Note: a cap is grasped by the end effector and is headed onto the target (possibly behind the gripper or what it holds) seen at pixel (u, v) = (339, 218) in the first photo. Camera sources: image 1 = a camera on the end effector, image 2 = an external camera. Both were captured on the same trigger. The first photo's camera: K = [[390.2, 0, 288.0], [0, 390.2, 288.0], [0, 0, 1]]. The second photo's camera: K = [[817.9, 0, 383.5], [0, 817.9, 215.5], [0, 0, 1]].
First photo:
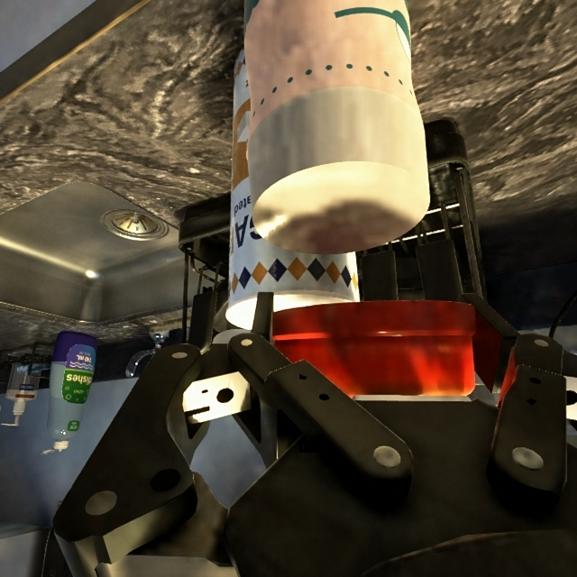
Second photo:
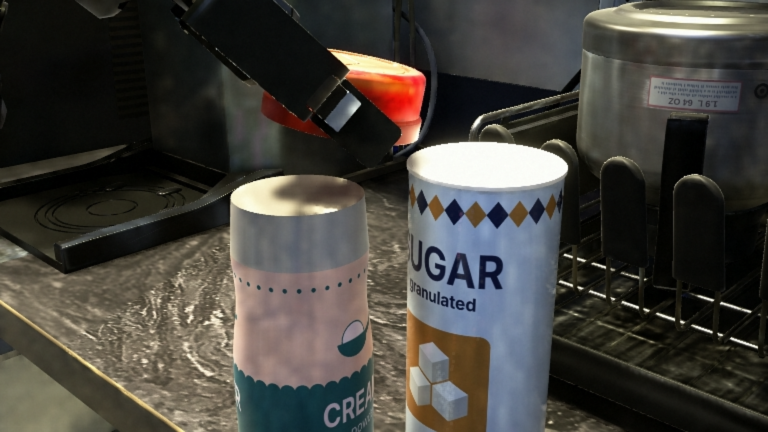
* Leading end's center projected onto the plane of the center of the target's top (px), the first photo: (361,246)
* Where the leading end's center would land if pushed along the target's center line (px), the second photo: (340,180)
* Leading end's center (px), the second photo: (339,123)
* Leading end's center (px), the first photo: (367,311)
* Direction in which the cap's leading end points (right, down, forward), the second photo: [-0.18, 0.94, 0.29]
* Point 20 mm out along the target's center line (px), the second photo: (296,151)
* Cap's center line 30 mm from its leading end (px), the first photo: (371,390)
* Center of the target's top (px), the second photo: (297,193)
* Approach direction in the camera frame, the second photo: [0.00, 0.94, 0.34]

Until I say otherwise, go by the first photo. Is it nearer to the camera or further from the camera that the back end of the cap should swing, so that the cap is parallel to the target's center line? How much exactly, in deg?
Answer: Nearer, 10.2°

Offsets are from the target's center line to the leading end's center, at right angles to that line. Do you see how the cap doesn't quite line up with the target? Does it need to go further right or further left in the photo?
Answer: It needs to go further left.

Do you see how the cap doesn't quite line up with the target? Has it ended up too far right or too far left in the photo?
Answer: It's ended up too far right.

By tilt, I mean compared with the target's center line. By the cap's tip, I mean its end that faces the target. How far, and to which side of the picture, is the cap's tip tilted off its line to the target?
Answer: 2.7° to the right

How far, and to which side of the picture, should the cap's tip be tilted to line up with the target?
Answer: 2.7° to the left
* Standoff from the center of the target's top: 28.3 mm
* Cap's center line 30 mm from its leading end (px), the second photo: (350,61)

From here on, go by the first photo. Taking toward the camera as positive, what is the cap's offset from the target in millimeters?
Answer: -25.8 mm
